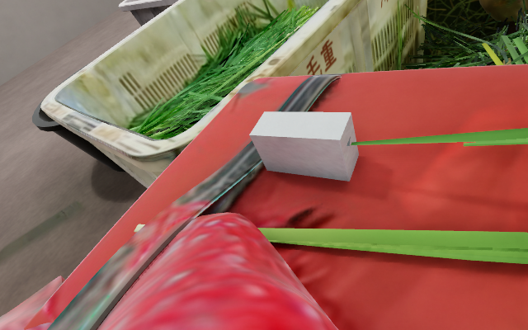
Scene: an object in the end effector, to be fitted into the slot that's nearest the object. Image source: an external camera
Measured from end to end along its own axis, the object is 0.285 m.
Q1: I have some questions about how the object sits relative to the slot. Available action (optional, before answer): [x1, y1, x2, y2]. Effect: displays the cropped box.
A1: [330, 90, 430, 190]
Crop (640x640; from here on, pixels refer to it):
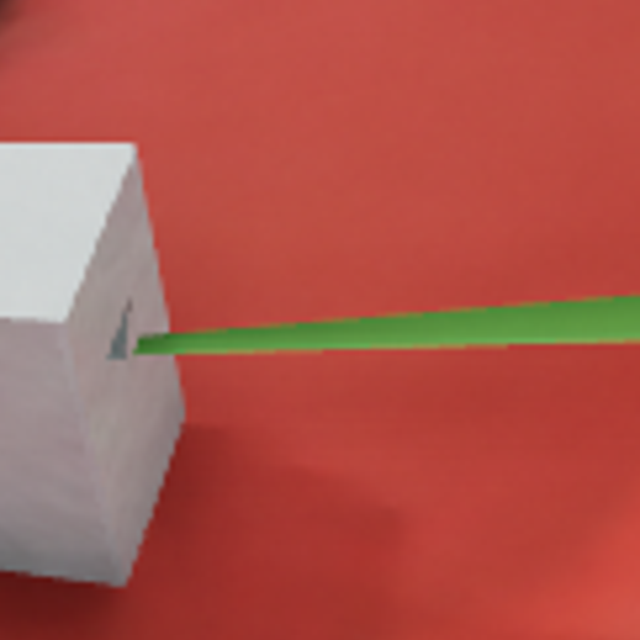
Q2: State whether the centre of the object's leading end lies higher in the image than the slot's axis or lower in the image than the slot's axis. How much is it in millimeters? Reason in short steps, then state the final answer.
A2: Leading end at (137, 347), slot at (121, 343)
Gap along the axis ≈ 2.2 mm
Pushed straight in, it lands at (105, 345)
Its miss has a component of 2.9 px toward the bottom of the picture
Scale that way ≈ 14.21 px/mm
Offset = 2.9 / 14.21 = 0.2 mm
So: 0.2 mm lower
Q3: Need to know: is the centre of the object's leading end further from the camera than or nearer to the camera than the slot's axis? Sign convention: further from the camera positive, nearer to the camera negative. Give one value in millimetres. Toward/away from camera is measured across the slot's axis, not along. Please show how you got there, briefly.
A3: Leading end at (137, 347), slot at (121, 343)
Gap along the axis ≈ 2.2 mm
Pushed straight in, it lands at (105, 345)
Its miss has a component of 15.4 px nearer to the camera
Scale that way ≈ 4.24 px/mm
Offset = 15.4 / 4.24 = 3.6 mm
So: -3.6
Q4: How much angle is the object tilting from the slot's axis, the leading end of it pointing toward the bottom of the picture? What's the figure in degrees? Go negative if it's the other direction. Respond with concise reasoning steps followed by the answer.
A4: Leading end at (137, 347)
20 mm back along its center line: (444, 332)
If it were straight, that would be at (449, 366)
The difference has a component of 33.7 px toward the top of the picture
At about 15.86 px/mm, that's 33.7 / 15.86 = 2.1 mm
Its tail end leans asin(2.1 / 20) = 6° that way, so its leading end points toward the bottom of the picture
So: 6
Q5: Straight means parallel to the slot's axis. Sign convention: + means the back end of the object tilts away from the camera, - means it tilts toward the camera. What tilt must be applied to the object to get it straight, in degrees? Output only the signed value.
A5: +5
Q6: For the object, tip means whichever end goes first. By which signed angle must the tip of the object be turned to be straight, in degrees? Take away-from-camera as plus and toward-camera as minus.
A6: -5°
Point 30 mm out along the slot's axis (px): (592, 372)
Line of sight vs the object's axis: 68°
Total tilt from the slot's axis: 8°
